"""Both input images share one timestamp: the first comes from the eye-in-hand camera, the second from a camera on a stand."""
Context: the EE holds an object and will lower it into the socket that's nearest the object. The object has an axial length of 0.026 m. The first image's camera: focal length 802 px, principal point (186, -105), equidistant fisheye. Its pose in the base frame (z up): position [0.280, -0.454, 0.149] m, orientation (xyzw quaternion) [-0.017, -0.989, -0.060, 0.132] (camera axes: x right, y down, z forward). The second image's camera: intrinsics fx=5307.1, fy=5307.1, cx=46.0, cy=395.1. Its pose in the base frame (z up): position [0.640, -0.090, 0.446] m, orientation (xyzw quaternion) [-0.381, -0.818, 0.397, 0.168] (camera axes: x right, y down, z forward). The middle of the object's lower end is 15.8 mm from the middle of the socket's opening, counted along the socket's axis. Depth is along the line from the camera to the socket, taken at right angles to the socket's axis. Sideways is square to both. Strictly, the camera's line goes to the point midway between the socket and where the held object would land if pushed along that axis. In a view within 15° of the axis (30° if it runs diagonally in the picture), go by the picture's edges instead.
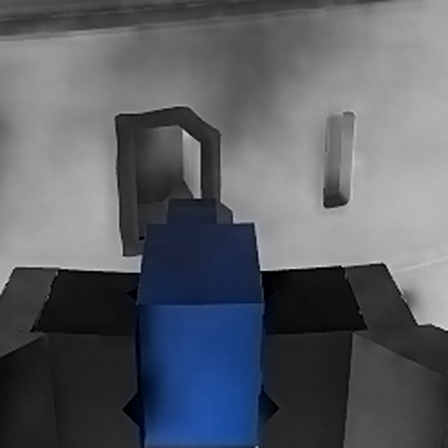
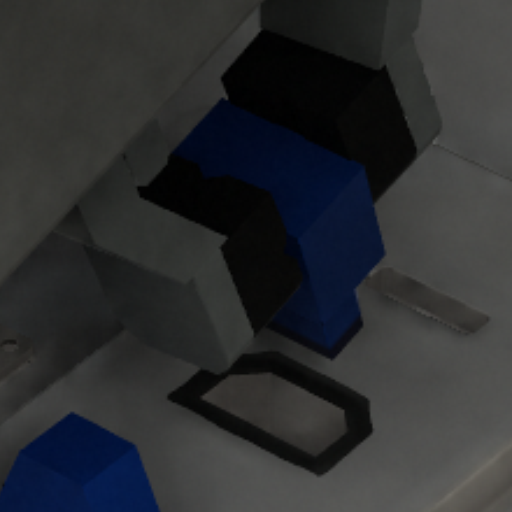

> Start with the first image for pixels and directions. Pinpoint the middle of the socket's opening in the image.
(169, 183)
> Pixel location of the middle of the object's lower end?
(200, 252)
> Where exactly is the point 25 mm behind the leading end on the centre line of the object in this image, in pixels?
(200, 376)
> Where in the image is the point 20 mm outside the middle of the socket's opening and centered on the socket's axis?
(209, 253)
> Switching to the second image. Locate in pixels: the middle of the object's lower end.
(298, 309)
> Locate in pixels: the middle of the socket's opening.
(282, 405)
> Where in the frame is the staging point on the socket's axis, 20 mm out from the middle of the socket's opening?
(282, 273)
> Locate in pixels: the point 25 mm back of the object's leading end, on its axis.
(261, 172)
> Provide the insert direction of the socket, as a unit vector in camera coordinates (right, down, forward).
[0.03, 0.78, 0.63]
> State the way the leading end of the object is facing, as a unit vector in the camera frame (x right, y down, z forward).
[0.21, 0.61, 0.77]
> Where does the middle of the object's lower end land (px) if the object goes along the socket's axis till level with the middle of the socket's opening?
(298, 413)
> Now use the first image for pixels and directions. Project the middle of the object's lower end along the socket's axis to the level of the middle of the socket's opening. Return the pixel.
(170, 197)
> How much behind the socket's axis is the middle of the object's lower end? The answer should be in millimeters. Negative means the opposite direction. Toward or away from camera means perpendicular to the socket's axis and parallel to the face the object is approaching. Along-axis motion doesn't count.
2.3
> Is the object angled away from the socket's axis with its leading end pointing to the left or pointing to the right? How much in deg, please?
right, 15°
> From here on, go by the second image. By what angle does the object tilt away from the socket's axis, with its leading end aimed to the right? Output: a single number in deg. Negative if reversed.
10
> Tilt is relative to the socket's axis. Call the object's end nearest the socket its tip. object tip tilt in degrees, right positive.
10
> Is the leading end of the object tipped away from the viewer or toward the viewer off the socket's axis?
away
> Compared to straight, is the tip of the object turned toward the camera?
No
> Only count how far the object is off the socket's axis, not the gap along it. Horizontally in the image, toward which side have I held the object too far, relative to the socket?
The right.
